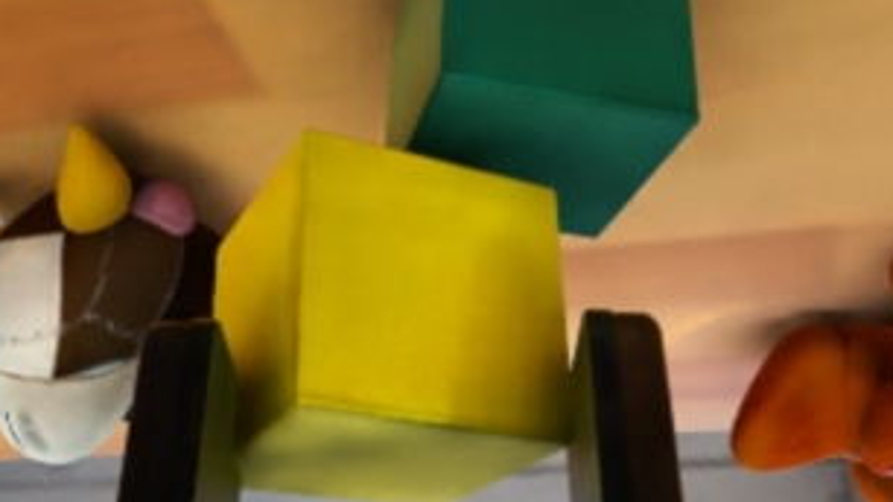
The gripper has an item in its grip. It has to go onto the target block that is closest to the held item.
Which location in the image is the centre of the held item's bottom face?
(379, 218)
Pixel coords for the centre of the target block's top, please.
(528, 167)
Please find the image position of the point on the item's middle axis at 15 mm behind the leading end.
(379, 340)
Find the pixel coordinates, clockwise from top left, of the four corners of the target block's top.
(440, 73), (704, 121), (598, 241), (378, 207)
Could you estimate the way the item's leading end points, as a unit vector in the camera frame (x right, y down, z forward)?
[-0.01, -0.89, 0.45]
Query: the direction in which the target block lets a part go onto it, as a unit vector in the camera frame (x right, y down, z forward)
[0.05, -0.89, 0.44]
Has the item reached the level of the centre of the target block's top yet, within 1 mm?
no
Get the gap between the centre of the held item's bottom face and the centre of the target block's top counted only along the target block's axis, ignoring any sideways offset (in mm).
8
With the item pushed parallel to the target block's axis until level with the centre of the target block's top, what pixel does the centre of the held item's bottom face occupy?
(382, 160)
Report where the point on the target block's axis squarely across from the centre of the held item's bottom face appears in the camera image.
(528, 226)
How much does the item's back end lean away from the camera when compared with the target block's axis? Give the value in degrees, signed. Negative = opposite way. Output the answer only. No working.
0
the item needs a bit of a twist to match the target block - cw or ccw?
ccw
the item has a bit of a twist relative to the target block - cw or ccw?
cw
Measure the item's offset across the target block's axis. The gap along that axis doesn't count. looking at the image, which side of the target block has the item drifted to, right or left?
left
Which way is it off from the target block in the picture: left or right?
Left
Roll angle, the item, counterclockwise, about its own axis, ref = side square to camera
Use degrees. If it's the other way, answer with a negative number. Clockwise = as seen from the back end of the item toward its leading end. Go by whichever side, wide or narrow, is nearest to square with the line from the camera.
-25
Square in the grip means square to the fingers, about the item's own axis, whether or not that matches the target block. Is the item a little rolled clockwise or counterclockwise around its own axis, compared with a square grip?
clockwise
